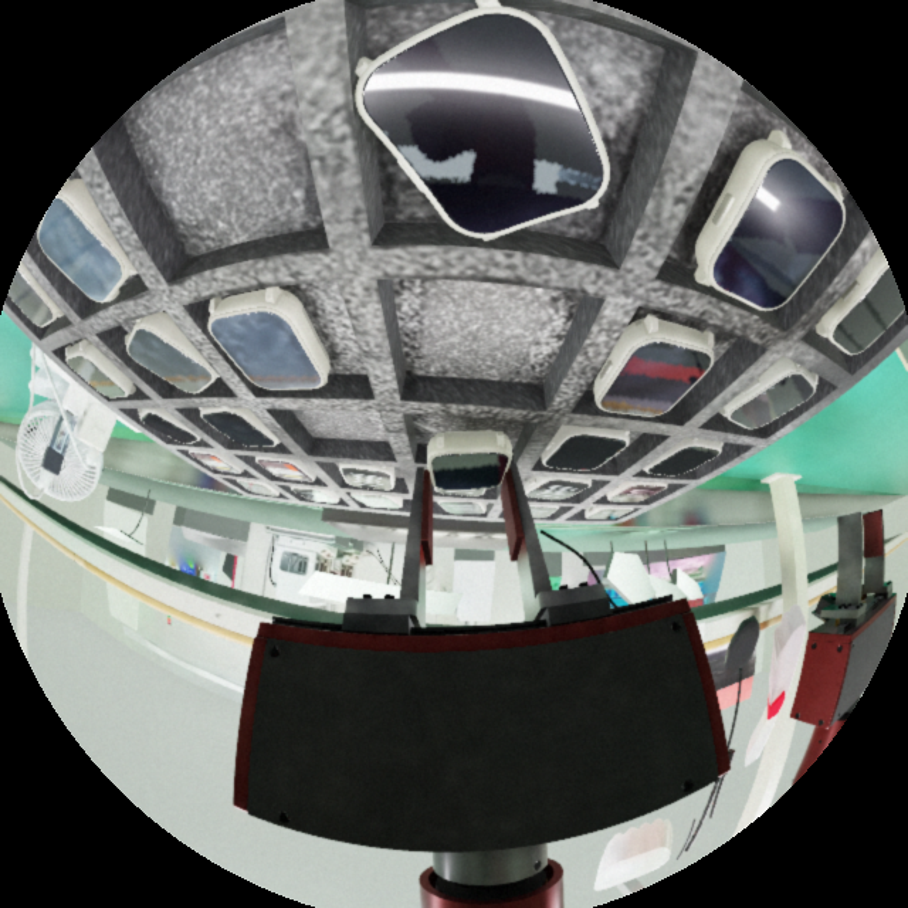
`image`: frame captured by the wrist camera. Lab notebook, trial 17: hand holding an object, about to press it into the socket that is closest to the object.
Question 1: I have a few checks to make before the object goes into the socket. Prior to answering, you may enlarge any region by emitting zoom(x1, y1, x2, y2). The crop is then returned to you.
zoom(310, 310, 580, 580)
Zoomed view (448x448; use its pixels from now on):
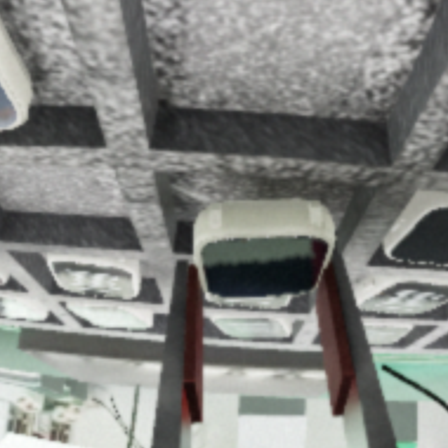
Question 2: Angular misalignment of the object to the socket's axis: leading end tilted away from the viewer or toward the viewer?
Away
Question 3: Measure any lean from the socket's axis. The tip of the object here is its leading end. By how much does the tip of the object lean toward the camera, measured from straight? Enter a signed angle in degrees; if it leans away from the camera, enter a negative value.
-3.0°
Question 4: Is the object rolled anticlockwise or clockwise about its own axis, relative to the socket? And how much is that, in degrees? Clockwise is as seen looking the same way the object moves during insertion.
1.8° anticlockwise
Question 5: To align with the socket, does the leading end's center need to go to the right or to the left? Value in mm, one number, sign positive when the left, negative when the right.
+0.5
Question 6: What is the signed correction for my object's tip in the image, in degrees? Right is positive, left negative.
5.4°
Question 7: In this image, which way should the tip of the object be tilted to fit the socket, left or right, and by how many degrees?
Right, 5.4 degrees
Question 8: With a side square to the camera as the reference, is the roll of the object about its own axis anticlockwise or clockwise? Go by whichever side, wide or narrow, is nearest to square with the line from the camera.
Clockwise
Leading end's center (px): (261, 233)
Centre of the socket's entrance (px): (260, 224)
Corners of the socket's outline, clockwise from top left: (151, 169), (380, 185), (337, 264), (171, 253)
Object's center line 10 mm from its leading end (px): (263, 263)
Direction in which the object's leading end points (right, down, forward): [-0.03, -0.90, 0.44]
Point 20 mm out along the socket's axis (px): (256, 288)
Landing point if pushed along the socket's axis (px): (261, 225)
